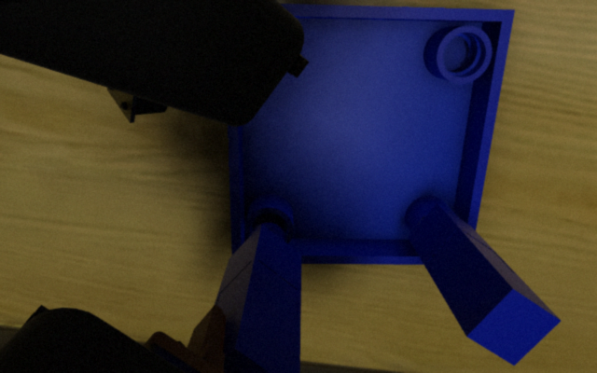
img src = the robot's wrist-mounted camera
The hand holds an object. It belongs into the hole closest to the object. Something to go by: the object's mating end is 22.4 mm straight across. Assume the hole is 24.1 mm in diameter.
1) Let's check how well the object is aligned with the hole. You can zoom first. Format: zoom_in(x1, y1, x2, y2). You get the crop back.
zoom_in(180, 160, 340, 320)
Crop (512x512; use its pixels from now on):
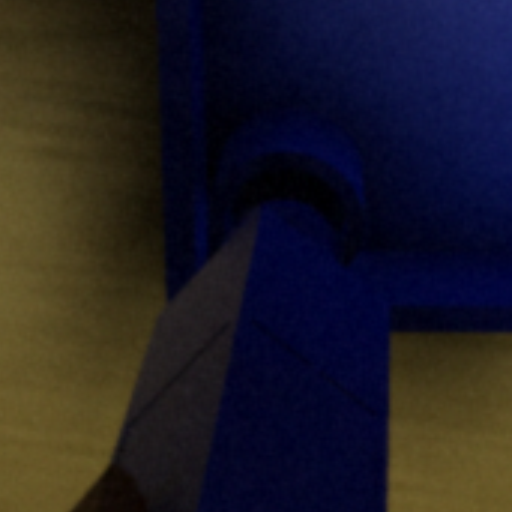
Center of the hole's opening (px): x=286, y=224
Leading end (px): x=284, y=245
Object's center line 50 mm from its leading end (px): x=260, y=388
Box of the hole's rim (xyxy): [224, 167, 347, 278]
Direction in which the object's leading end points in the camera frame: [0.01, -0.35, 0.94]
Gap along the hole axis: 10.0 mm
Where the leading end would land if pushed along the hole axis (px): x=286, y=223
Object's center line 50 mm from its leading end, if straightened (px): x=272, y=384

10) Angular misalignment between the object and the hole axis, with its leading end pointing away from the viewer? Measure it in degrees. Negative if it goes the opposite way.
-1

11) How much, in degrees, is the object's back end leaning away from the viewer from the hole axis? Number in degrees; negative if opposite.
1

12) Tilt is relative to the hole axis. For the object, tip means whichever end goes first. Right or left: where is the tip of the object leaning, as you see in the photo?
right

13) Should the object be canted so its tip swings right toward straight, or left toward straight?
Left
